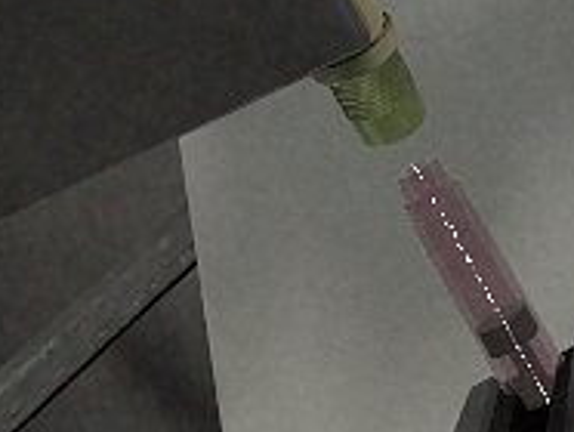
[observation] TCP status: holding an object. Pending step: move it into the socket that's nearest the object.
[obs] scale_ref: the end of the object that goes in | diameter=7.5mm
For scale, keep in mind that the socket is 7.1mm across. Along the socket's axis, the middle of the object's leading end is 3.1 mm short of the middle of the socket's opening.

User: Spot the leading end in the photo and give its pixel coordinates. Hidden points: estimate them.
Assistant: [415, 167]
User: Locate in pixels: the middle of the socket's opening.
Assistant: [395, 125]
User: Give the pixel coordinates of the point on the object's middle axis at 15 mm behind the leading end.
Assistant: [480, 280]
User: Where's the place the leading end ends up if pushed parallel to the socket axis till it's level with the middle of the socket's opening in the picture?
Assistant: [403, 146]
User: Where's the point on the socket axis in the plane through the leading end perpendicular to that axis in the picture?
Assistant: [407, 146]
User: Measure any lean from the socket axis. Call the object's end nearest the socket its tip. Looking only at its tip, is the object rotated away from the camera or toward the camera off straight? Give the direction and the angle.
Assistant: Away from the camera, 20°
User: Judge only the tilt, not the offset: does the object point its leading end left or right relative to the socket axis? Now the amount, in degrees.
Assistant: 1 degree left
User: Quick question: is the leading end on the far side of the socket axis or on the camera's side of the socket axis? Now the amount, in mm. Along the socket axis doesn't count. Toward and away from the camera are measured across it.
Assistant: 5.4 mm to the camera's side
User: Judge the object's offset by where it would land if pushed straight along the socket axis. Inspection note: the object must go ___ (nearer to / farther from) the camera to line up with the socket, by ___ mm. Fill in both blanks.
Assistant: Farther from, 5.4 mm
